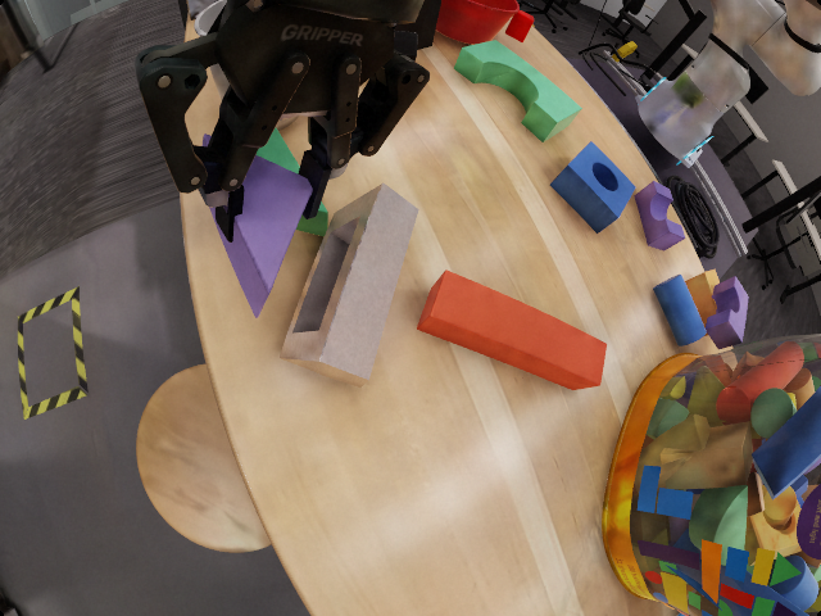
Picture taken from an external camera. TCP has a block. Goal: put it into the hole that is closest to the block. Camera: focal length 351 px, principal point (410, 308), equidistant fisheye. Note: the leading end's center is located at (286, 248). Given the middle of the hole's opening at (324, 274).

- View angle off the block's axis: 88.0°
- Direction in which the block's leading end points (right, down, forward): [0.83, 0.37, 0.41]
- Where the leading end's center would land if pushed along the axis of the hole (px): (332, 274)
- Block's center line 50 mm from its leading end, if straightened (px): (208, 205)
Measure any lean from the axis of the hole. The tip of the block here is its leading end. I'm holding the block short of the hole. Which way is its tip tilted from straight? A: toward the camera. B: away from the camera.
A
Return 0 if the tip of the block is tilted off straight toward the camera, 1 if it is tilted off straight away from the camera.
0
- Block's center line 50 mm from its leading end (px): (206, 213)
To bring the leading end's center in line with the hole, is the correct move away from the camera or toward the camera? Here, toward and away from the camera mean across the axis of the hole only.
Away
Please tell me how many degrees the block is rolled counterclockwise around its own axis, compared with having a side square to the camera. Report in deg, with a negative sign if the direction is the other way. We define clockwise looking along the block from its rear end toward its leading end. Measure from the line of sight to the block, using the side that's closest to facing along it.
32.7
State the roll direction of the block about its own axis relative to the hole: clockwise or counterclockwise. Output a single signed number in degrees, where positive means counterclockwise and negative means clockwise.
11.0
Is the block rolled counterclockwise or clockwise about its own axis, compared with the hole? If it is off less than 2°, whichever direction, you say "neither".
Counterclockwise
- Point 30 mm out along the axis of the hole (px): (283, 252)
